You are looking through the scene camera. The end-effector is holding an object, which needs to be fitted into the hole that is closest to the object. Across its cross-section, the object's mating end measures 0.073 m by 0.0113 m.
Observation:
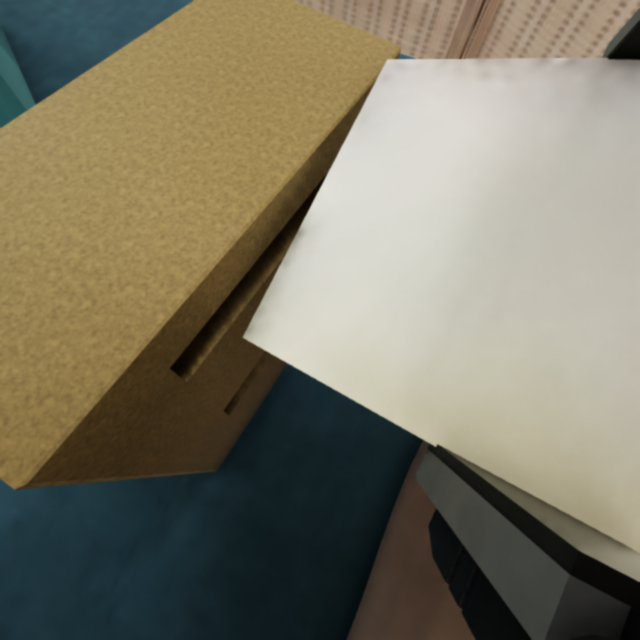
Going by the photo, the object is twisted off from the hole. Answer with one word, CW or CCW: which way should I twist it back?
CW
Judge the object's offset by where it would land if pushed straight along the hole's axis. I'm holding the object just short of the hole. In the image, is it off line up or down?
up
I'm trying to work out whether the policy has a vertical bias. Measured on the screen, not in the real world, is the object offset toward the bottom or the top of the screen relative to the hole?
Top
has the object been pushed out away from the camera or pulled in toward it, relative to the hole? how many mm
pulled in toward the camera, 3 mm
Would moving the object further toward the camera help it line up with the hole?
No
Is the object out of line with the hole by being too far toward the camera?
Yes
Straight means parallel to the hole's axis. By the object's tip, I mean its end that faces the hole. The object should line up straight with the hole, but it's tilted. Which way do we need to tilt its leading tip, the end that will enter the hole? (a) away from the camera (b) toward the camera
b
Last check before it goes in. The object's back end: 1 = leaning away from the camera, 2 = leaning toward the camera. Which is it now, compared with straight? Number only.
2
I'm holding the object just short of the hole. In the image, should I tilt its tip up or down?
Up
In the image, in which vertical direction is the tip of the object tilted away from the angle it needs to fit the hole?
Down
